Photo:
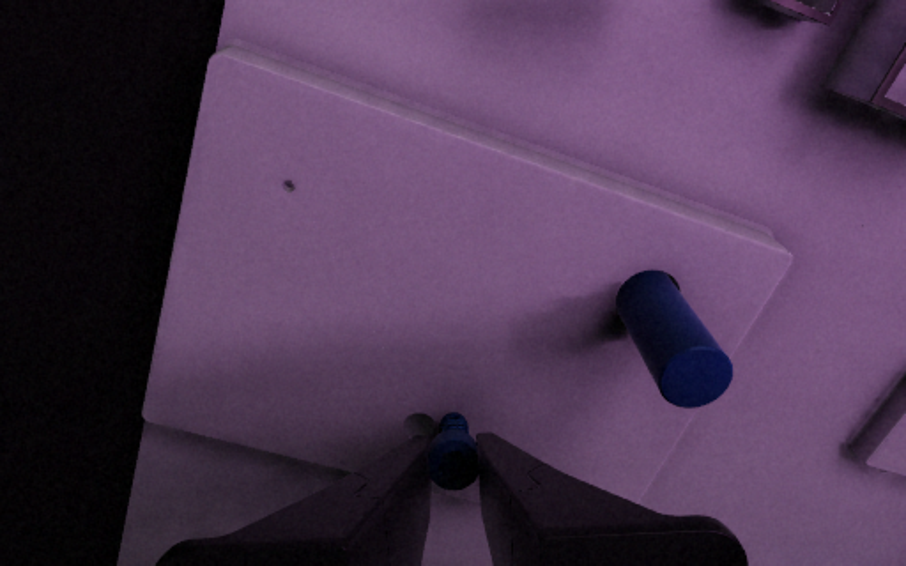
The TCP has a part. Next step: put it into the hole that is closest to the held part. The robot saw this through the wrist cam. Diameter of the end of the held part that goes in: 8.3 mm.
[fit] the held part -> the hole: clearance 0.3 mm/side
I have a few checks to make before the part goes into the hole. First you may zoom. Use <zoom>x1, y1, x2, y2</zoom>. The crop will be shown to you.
<zoom>340, 360, 520, 540</zoom>
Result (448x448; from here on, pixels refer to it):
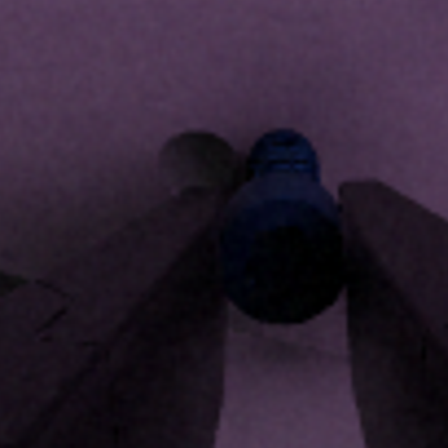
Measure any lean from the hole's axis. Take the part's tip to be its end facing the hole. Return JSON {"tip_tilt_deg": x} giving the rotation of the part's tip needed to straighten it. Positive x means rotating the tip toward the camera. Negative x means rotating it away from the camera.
{"tip_tilt_deg": 19}
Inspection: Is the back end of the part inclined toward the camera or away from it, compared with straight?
The back end is inclined 19° toward the camera.
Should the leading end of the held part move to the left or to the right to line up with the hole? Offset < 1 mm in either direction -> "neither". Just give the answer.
left
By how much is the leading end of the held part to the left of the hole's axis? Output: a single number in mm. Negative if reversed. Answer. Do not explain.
-9.9
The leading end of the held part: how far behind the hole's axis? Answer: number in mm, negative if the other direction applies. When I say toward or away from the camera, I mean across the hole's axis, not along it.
-2.2
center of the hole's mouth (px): (196, 163)
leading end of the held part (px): (282, 165)
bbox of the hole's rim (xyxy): [157, 132, 235, 194]
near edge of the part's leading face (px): (282, 129)
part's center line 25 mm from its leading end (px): (285, 252)
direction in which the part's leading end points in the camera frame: [-0.01, -0.12, 0.99]
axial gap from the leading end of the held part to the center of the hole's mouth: 3.2 mm
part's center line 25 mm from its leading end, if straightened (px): (290, 327)
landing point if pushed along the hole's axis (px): (281, 146)
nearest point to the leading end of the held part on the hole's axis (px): (195, 182)
